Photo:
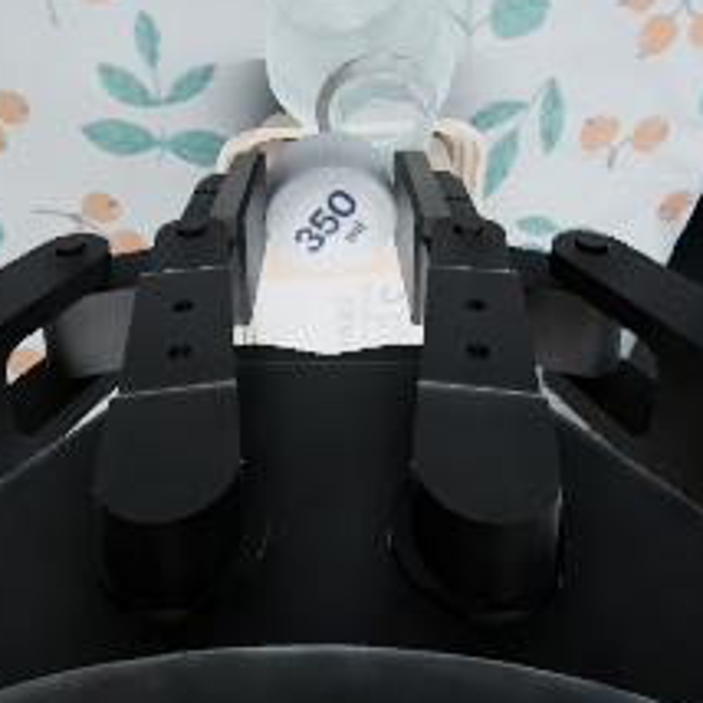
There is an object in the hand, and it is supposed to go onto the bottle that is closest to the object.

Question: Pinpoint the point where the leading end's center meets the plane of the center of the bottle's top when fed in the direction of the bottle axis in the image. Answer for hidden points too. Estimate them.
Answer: [325, 163]
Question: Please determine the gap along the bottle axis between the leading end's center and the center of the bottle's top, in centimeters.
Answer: 0.8 cm
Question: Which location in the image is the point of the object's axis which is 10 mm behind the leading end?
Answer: [330, 210]
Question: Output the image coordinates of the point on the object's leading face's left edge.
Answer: [267, 194]
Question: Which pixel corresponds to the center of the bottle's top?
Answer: [385, 140]
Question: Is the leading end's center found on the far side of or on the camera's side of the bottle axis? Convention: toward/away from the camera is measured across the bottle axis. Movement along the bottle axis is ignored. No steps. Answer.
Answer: far side
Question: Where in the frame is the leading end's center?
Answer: [328, 183]
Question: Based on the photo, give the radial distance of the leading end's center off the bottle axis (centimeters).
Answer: 1.6 cm
